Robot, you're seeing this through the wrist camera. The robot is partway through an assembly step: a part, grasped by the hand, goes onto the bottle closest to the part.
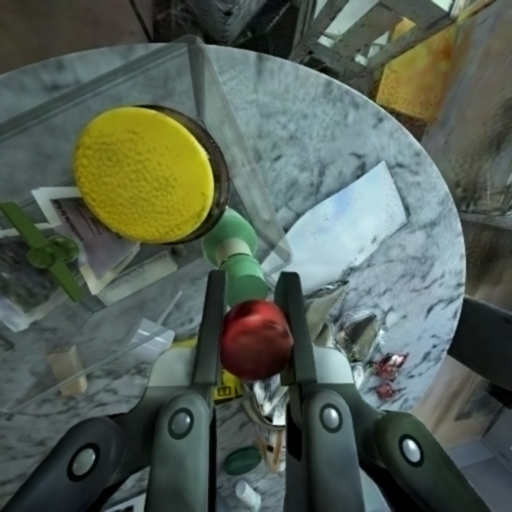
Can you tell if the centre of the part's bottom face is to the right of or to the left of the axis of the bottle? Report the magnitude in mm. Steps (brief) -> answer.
Leading end at (254, 326), bottle at (247, 294)
Gap along the axis ≈ 24.9 mm
Pushed straight on, it lands at (243, 292)
Its miss has a component of 3.1 px to the left
Scale that way ≈ 2.07 px/mm
Offset = 3.1 / 2.07 = 1.5 mm
Final answer: left, 1.5 mm
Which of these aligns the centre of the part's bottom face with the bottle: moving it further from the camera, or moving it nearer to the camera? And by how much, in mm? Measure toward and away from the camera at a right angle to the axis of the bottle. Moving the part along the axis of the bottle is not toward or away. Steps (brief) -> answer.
Leading end at (254, 326), bottle at (247, 294)
Gap along the axis ≈ 24.9 mm
Pushed straight on, it lands at (243, 292)
Its miss has a component of 3.3 px nearer to the camera
Scale that way ≈ 1.77 px/mm
Offset = 3.3 / 1.77 = 1.9 mm
Final answer: further, 1.9 mm
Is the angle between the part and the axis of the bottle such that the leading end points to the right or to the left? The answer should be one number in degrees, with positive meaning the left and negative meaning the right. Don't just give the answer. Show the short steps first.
Leading end at (254, 326)
10 mm back along its center line: (255, 347)
If it were straight, that would be at (261, 346)
The difference has a component of 5.6 px to the left
At about 3.14 px/mm, that's 5.6 / 3.14 = 1.8 mm
Its back end leans asin(1.8 / 10) = 10° that way, so its leading end points to the right
Final answer: -10
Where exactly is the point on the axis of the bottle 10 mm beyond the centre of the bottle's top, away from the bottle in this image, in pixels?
(251, 306)
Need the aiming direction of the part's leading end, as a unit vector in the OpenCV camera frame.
[-0.04, -0.35, 0.94]
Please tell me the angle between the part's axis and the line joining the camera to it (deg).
40 degrees
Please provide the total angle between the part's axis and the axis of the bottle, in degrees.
11 degrees
